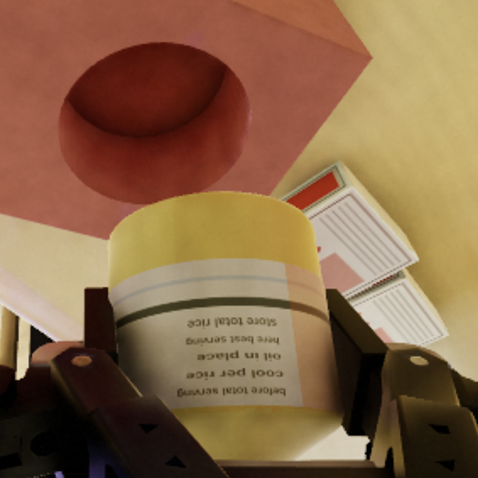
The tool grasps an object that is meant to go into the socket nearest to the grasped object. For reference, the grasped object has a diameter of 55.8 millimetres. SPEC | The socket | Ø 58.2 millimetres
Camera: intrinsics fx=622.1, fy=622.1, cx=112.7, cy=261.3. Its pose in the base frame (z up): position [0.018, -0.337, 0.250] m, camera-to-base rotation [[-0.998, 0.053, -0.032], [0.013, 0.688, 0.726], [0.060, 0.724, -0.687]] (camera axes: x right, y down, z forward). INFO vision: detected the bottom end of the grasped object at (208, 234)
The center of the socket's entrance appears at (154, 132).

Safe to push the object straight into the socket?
Not yet. Tilt the object's tail end 7° right and 20° closer to the camera, pivoting on its leading end. Shift the object 8.9 mm left and 11.3 mm closer to the camera. Then slide it straight in.

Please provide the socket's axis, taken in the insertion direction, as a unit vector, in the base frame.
[0.00, 0.00, -1.00]

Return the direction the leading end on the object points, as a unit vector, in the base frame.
[-0.05, -0.35, -0.94]

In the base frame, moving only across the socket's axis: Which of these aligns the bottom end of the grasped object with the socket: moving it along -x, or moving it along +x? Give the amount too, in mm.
+x, 11.2 mm

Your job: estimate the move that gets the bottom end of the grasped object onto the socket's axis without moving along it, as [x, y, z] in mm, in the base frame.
[11.2, -9.0, 0.0]
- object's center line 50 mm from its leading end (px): (223, 421)
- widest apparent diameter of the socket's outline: 195 px
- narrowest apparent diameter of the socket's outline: 160 px
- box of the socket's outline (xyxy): [58, 42, 250, 204]
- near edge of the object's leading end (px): (195, 187)
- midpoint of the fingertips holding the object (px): (207, 317)
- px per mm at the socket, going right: 3.3
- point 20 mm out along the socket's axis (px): (162, 174)
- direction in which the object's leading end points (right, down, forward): [-0.01, -0.92, 0.39]
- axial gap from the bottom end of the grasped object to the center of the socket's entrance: 35.5 mm
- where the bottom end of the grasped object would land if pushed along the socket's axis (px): (189, 155)
